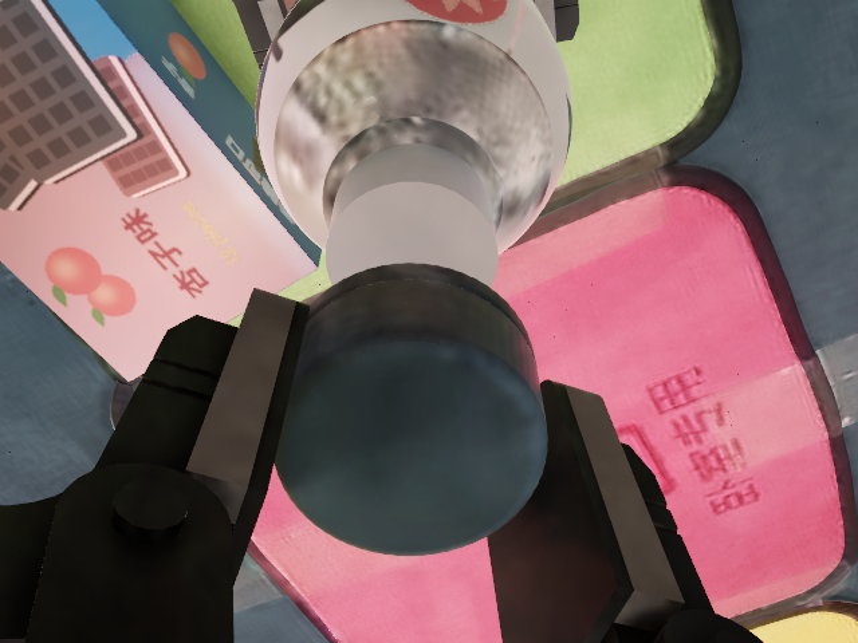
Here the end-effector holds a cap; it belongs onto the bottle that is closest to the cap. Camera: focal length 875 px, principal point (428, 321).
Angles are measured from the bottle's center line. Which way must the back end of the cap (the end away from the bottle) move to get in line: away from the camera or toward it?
Away from the camera
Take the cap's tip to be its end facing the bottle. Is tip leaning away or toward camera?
away
